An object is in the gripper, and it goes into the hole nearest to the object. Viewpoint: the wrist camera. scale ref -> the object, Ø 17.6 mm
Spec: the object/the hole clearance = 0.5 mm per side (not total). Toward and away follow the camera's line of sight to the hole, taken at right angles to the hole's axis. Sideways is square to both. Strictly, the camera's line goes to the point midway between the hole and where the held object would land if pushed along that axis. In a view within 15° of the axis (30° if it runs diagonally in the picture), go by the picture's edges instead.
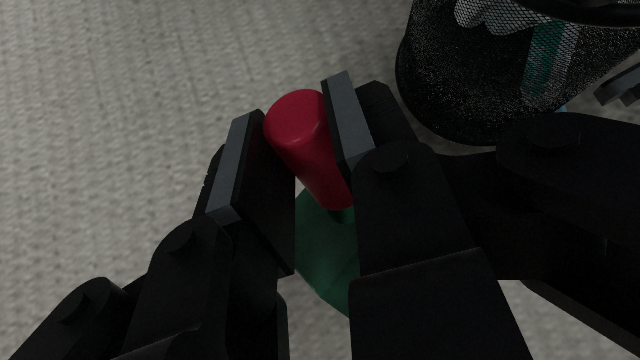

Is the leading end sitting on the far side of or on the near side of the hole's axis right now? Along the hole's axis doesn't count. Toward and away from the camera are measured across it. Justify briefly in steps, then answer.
Leading end at (341, 186), hole at (352, 198)
Gap along the axis ≈ 5.2 mm
Pushed straight in, it lands at (349, 196)
Its miss has a component of 3.6 px to the far side
Scale that way ≈ 2.13 px/mm
Offset = 3.6 / 2.13 = 1.7 mm
Final answer: Far side

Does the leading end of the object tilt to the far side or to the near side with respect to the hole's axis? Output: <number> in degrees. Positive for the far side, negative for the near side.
14

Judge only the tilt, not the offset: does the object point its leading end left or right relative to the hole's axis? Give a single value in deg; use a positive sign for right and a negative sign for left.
-5
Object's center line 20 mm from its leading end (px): (316, 149)
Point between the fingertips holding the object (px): (306, 139)
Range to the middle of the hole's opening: 11.4 cm
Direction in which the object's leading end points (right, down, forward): [0.38, 0.51, 0.78]
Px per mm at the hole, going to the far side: 2.2
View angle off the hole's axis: 48°
